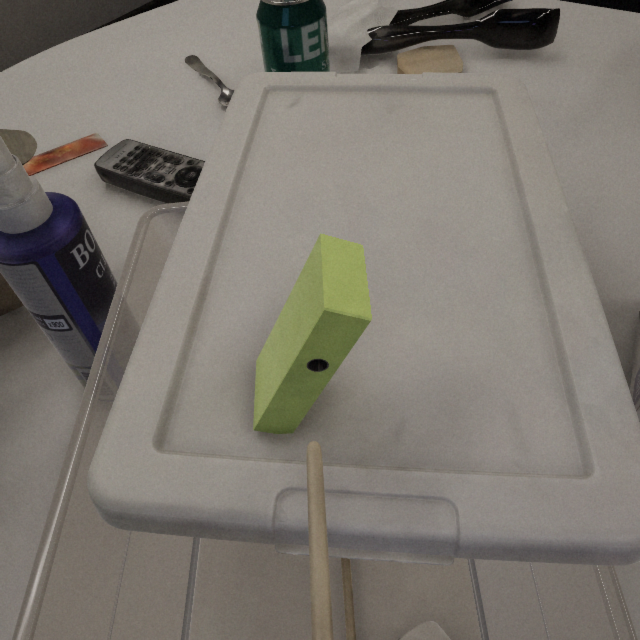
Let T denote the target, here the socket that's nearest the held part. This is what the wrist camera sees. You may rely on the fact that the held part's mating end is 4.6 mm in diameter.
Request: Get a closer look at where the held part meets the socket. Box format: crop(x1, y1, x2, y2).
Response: crop(230, 320, 490, 580)
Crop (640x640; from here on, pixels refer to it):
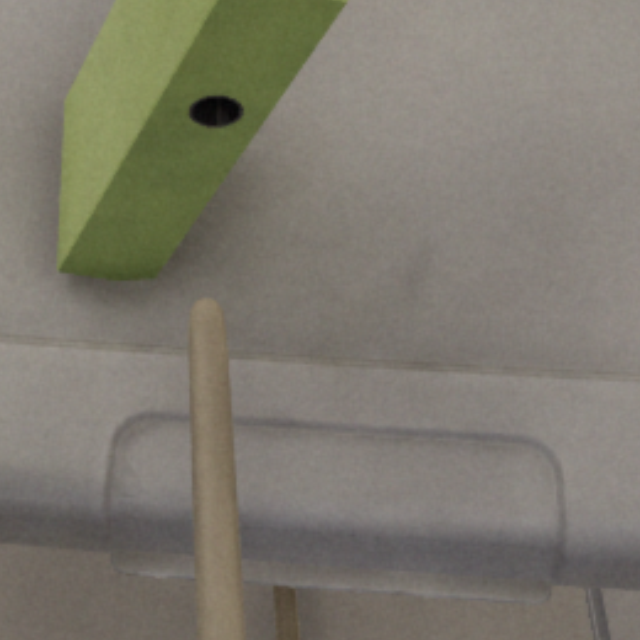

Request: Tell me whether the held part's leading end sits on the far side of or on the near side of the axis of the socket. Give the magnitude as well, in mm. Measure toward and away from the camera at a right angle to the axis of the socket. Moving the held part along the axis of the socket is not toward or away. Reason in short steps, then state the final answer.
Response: Leading end at [206, 307], socket at [216, 111]
Gap along the axis ≈ 28.2 mm
Pushed straight in, it lands at [200, 111]
Its miss has a component of 0.4 px to the near side
Scale that way ≈ 4.48 px/mm
Offset = 0.4 / 4.48 = 0.1 mm
=> 0.1 mm to the near side

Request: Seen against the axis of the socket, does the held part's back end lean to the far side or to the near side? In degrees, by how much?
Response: 11° to the near side

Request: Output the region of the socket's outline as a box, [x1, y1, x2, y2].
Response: [192, 97, 239, 125]

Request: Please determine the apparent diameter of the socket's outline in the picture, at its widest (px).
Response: 48

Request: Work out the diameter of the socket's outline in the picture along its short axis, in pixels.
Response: 28

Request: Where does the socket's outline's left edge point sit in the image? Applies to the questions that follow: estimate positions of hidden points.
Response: [192, 112]

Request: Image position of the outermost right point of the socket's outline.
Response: [239, 110]

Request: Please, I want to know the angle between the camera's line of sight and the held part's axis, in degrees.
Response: 51

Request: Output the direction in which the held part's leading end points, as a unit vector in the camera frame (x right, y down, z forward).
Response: [-0.04, -0.62, 0.78]

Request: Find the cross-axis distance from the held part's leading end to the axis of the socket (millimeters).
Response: 2.0
